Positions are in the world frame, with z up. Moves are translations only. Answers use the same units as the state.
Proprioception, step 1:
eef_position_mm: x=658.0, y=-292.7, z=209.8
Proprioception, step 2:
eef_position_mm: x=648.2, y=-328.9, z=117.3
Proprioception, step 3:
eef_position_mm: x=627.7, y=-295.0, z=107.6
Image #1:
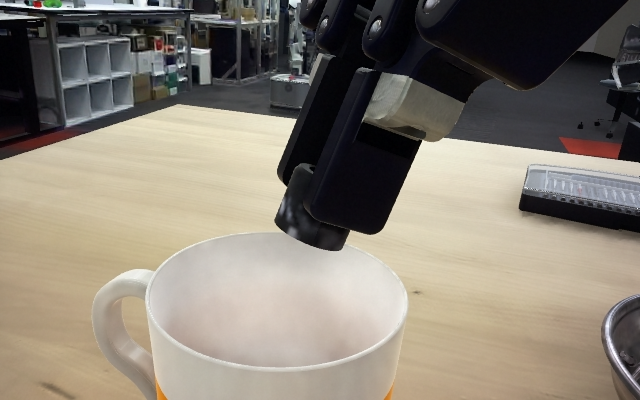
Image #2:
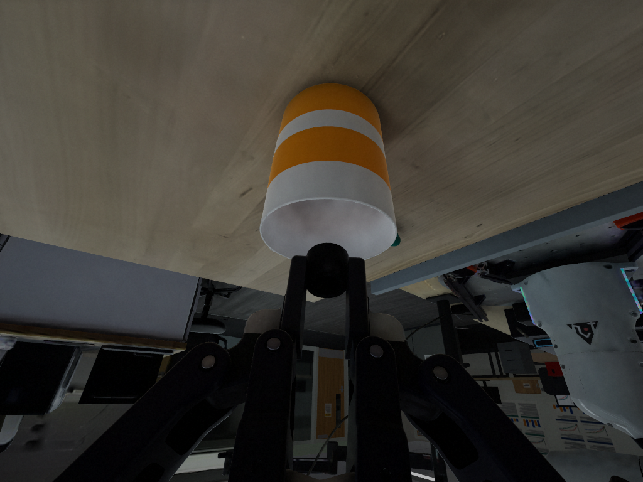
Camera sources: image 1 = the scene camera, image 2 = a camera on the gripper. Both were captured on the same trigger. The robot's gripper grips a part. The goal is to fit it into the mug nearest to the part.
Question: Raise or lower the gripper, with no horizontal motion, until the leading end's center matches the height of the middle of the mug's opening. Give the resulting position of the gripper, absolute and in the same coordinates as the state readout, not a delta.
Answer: x=627.7, y=-295.0, z=92.3
